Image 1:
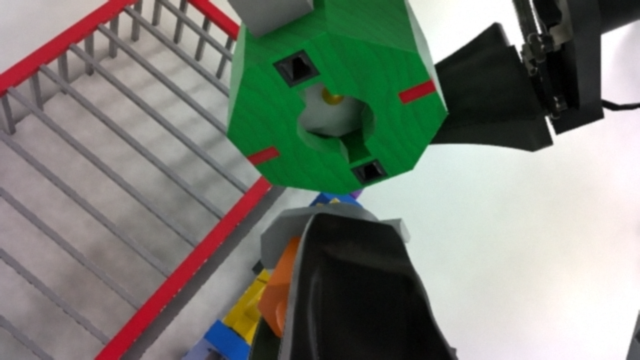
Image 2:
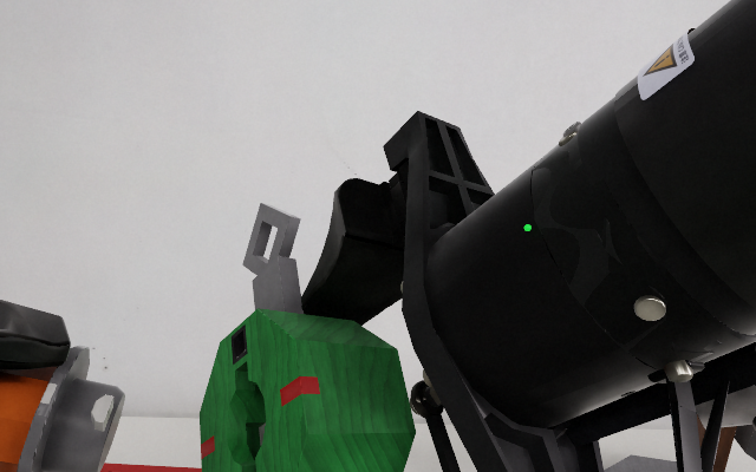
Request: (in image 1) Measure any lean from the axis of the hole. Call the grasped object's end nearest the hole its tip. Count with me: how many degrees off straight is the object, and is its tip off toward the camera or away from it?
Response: 11 degrees, away from the camera.
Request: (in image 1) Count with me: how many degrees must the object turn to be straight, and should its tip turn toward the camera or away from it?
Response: 11 degrees, toward the camera.
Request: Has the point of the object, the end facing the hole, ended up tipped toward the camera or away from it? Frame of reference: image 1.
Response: Away from it
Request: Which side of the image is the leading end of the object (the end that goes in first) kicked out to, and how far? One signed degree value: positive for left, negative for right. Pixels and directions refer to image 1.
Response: -22°
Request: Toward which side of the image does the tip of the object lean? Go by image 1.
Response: Right
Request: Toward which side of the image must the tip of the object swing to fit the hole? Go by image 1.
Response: Left
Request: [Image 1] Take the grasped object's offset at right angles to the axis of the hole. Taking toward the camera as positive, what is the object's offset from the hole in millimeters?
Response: -2.2 mm
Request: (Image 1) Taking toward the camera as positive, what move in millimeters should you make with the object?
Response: 2.2 mm
